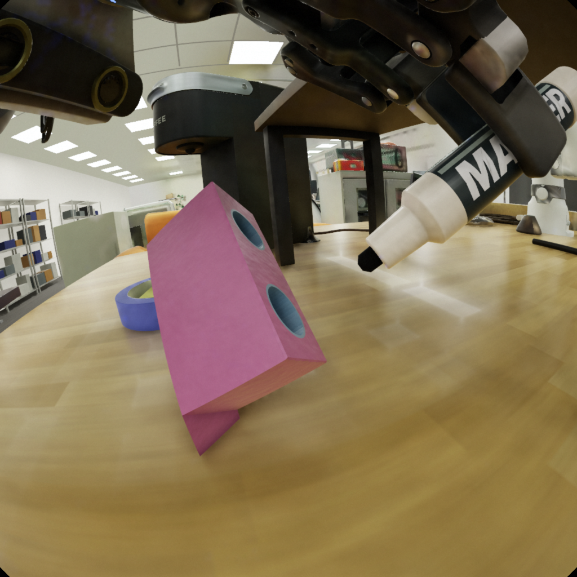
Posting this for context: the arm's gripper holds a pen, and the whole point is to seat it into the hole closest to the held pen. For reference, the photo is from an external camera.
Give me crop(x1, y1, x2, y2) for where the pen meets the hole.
crop(190, 110, 500, 420)
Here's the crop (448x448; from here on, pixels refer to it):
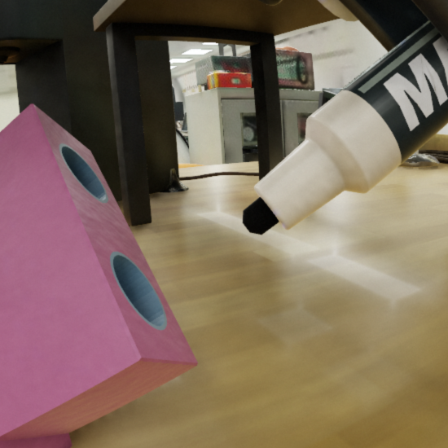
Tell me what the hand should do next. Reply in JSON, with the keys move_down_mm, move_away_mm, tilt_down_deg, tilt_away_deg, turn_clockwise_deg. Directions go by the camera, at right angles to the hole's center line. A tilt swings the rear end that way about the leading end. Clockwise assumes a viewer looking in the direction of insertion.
{"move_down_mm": -1.6, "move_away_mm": 5.9, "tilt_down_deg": 4, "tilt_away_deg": 1, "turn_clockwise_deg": 0}
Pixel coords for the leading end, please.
[246, 227]
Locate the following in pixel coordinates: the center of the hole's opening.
[139, 289]
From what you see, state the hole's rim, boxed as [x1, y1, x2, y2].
[113, 255, 164, 326]
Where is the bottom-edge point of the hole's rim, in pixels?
[162, 324]
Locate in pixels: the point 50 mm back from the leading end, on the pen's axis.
[429, 78]
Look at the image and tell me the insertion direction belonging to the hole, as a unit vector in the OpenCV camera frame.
[-0.79, 0.55, 0.26]
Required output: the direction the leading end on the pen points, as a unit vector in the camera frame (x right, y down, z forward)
[-0.75, 0.60, 0.28]
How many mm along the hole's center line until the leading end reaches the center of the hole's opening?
26 mm
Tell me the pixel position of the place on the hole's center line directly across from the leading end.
[241, 220]
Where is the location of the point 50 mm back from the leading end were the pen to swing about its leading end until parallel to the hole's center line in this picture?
[436, 93]
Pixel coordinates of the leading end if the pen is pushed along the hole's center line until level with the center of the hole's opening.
[136, 301]
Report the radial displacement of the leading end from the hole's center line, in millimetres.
6 mm
